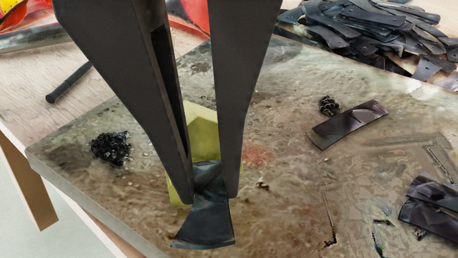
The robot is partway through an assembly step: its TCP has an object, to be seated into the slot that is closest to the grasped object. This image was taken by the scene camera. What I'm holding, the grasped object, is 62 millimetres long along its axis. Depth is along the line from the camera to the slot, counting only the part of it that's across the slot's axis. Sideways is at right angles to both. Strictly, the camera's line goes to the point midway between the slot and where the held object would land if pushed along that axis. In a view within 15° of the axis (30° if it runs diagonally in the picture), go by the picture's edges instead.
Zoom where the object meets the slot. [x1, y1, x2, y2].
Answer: [150, 108, 300, 258]
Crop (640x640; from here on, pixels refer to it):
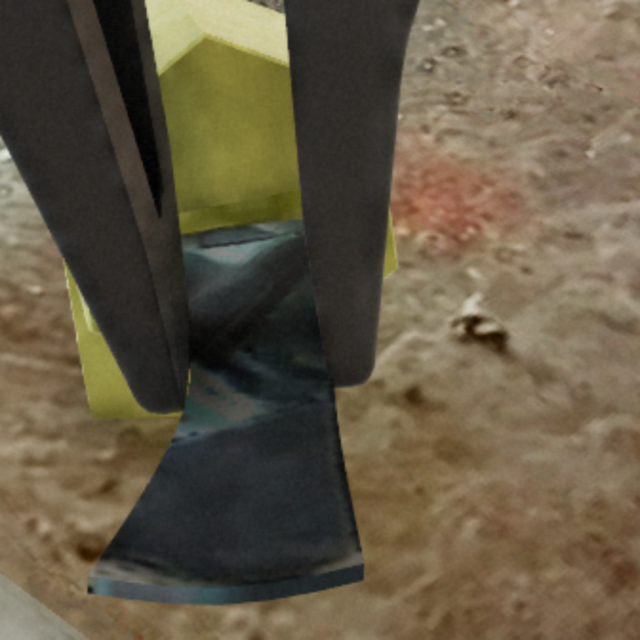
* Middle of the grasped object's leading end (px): [243, 230]
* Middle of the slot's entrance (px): [233, 213]
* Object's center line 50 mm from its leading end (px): [232, 503]
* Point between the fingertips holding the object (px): [259, 371]
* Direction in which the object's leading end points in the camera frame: [-0.03, -0.32, 0.95]
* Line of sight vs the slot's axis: 18°
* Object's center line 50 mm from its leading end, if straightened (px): [360, 426]
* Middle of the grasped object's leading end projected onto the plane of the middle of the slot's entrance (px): [233, 214]
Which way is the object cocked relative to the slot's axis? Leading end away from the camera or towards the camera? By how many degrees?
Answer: 0°
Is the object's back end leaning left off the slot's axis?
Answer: Yes
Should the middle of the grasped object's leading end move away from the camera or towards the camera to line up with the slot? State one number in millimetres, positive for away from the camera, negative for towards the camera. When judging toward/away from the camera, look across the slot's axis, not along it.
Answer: 0
